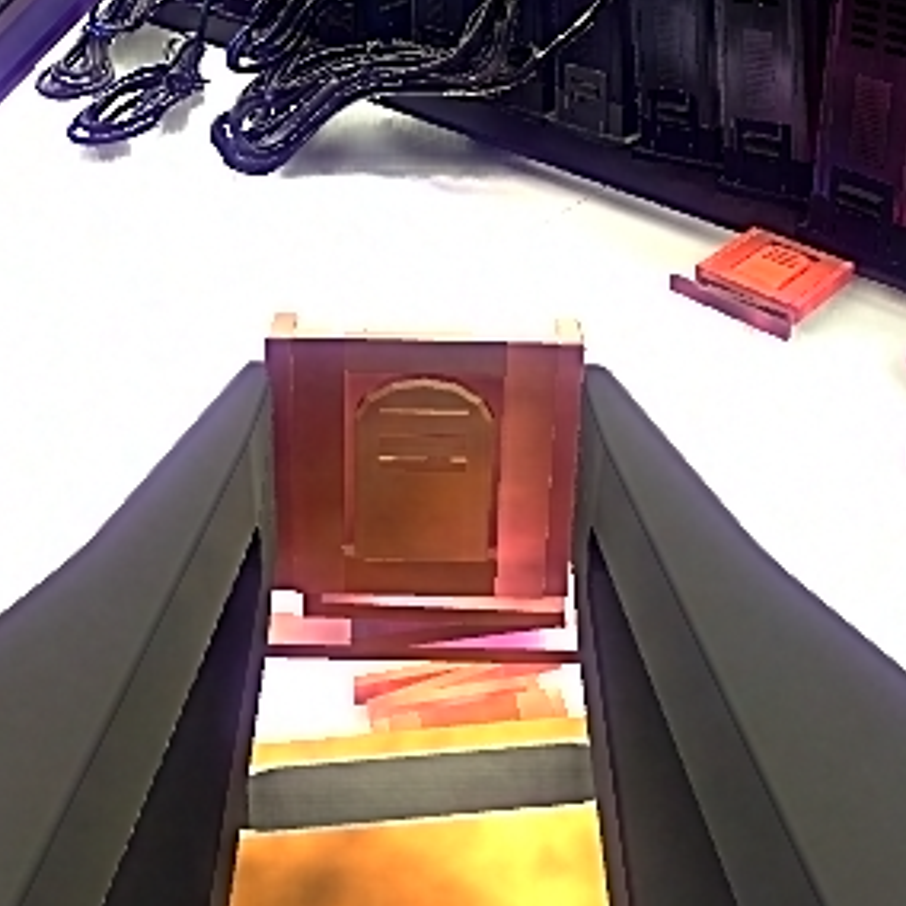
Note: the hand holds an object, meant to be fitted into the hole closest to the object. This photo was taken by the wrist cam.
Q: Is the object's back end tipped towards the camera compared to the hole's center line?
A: yes
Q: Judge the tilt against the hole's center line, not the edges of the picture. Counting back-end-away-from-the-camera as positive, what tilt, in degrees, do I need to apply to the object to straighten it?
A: 14 degrees
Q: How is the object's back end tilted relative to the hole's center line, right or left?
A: right
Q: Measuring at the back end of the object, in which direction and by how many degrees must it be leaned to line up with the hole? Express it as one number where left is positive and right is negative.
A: +4°
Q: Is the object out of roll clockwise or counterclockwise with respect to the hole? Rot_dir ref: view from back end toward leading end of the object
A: clockwise
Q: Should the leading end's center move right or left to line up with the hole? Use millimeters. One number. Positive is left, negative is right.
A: +0.4
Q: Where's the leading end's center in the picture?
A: (418, 646)
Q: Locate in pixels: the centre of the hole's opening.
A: (422, 785)
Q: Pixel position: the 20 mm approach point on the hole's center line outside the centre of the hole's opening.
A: (410, 593)
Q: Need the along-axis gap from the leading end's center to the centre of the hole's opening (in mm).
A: 14.6
